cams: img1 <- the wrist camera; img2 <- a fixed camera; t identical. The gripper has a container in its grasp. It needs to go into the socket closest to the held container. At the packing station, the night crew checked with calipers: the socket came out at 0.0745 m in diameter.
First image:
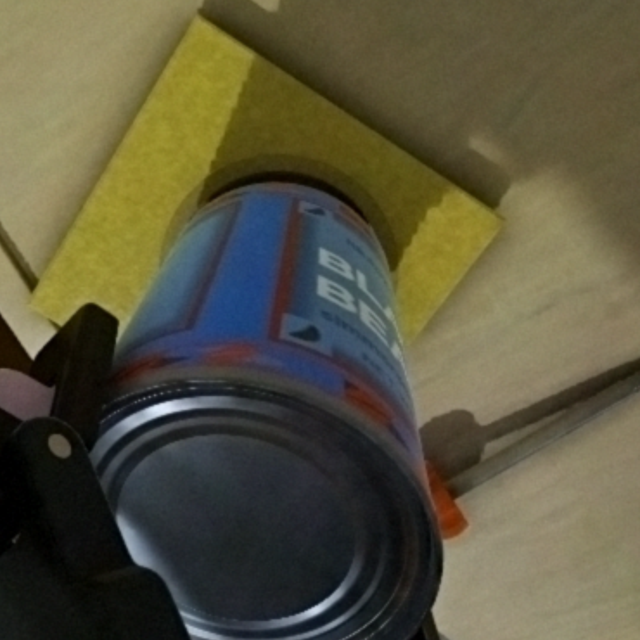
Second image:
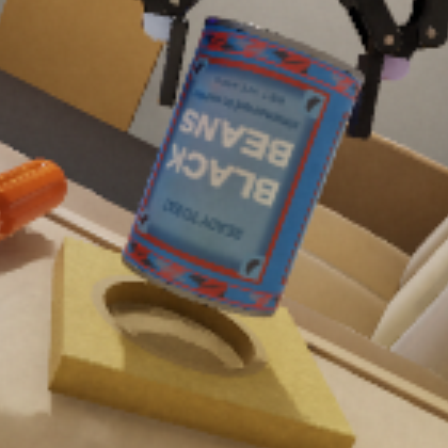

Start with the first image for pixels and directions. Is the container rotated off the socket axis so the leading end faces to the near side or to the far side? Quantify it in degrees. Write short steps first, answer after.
If it were straight, the container would be seen about 17° from end-on
It's seen about 26° from end-on
Its tail end leans 26 - 17 = 9° to the far side, so its leading end points to the near side
So: Near side, 9°
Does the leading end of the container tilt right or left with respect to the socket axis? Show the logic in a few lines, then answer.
Leading end at (277, 288)
50 mm back along its center line: (262, 368)
If it were straight, that would be at (278, 342)
The difference has a component of 16.3 px left
At about 3.78 px/mm, that's 16.3 / 3.78 = 4.3 mm
Its tail end leans asin(4.3 / 50) = 5° that way, so its leading end points right
So: Right
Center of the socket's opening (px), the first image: (277, 273)
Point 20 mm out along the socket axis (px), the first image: (277, 289)
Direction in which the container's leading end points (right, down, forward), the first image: [0.16, -0.38, 0.91]
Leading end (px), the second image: (198, 285)
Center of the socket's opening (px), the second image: (180, 322)
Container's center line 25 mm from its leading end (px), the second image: (217, 234)
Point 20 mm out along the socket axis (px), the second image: (197, 284)
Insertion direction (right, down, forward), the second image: [-0.40, 0.89, 0.21]
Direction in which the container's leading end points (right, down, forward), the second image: [-0.35, 0.94, 0.05]
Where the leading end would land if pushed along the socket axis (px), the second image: (181, 322)
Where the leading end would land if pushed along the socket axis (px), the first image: (276, 272)
